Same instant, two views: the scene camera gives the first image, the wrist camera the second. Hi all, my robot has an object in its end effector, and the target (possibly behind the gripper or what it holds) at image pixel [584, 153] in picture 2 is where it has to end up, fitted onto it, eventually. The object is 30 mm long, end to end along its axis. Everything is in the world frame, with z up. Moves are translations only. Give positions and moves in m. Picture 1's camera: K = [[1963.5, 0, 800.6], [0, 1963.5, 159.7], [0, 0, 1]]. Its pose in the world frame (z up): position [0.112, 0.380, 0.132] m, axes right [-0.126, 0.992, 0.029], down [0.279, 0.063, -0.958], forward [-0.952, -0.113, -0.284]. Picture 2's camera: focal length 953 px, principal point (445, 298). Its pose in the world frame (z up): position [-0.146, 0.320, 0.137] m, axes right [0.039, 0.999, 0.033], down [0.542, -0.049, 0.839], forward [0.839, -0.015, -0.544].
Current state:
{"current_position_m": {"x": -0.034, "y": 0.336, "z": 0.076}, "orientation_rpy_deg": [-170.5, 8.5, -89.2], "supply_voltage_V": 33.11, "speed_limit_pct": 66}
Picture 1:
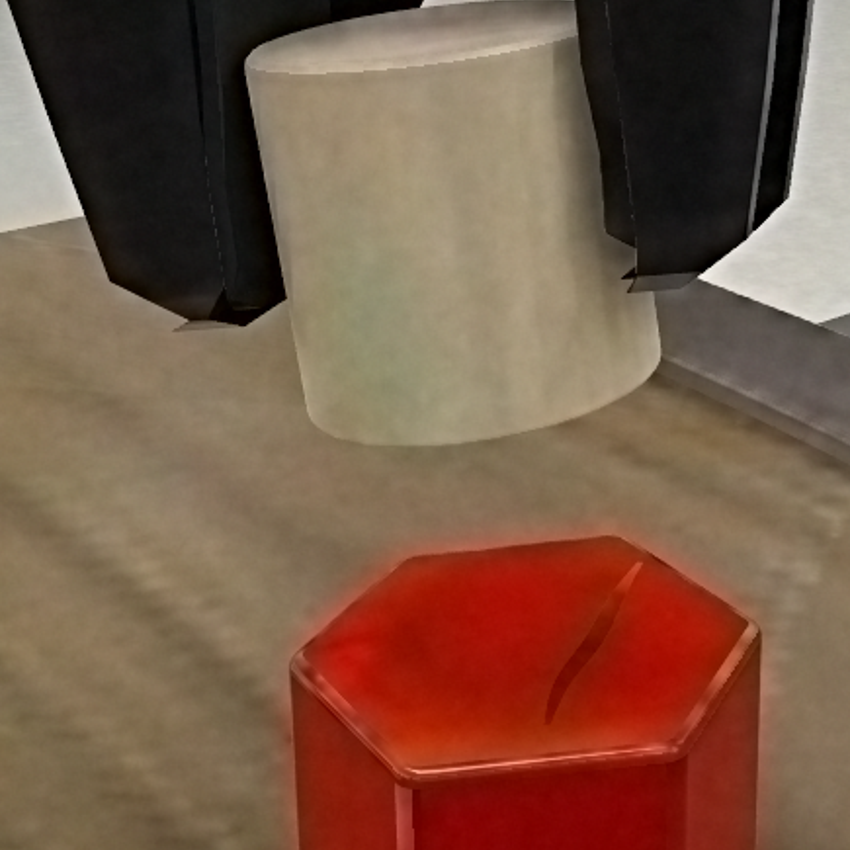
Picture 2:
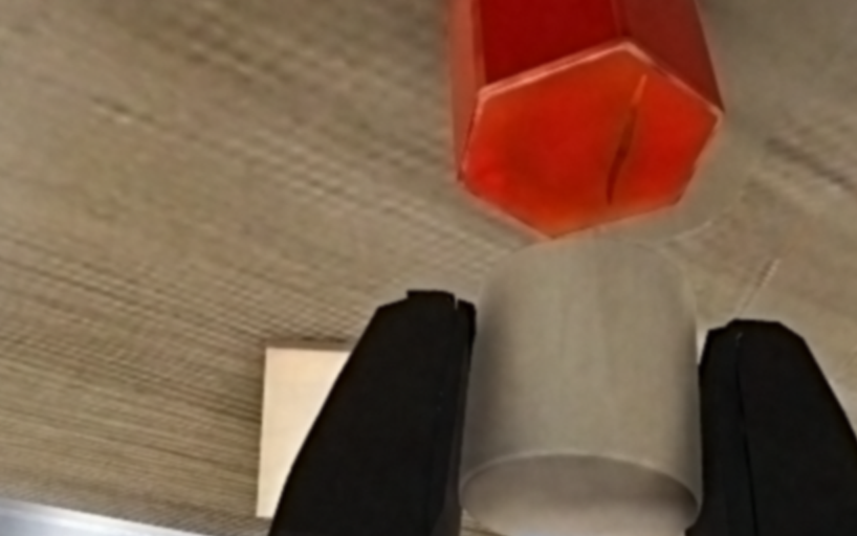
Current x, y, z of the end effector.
{"x": -0.034, "y": 0.336, "z": 0.076}
